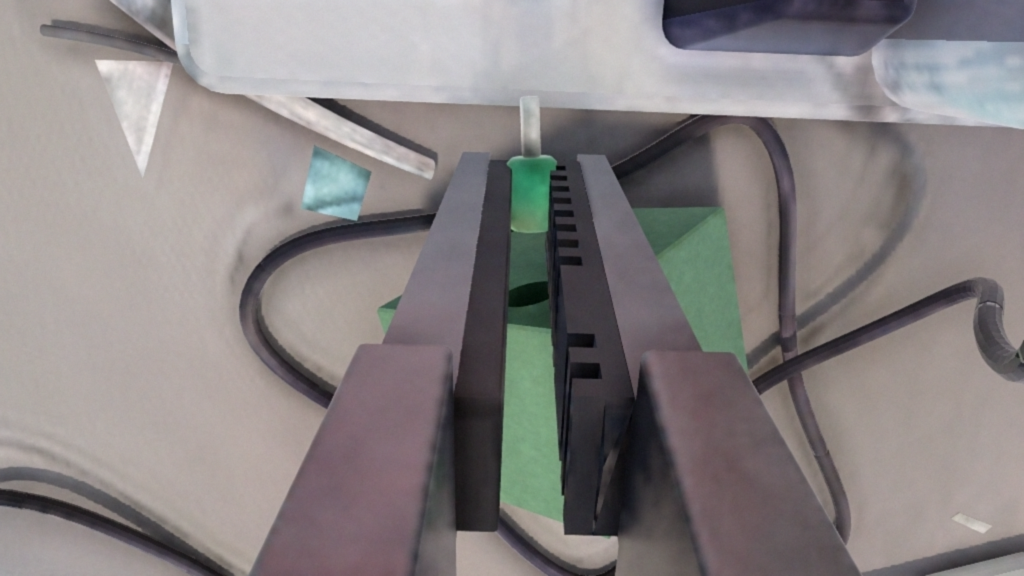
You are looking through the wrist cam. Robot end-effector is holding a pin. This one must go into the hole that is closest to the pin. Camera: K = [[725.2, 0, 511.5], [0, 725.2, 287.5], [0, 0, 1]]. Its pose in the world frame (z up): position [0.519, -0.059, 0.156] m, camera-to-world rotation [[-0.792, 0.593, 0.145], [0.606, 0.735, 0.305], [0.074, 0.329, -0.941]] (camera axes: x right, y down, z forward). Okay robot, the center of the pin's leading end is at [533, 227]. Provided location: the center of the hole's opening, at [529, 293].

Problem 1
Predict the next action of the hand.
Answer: Swing the pin's rear end 11° left and 3° toward the camera, pivoting on its leading end. Shift the pin 2.6 mm left and 3.3 mm away from the camera. Then guide it straight in.

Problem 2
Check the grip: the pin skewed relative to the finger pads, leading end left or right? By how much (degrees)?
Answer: 4° right

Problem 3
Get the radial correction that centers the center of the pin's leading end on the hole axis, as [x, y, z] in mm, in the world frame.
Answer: [2.3, -1.0, -3.3]

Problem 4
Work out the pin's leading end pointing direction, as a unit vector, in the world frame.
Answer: [0.58, 0.81, 0.05]

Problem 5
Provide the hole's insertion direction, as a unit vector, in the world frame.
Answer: [0.40, 0.92, 0.00]
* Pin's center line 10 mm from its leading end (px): [531, 150]
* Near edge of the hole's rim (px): [532, 305]
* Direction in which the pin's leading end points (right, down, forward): [0.04, 0.96, 0.29]
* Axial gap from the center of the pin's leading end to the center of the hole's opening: 10.0 mm
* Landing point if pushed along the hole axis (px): [550, 297]
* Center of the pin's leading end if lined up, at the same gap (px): [513, 226]
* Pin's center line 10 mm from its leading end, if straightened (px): [515, 153]
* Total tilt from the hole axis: 12°
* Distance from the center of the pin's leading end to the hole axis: 4.2 mm
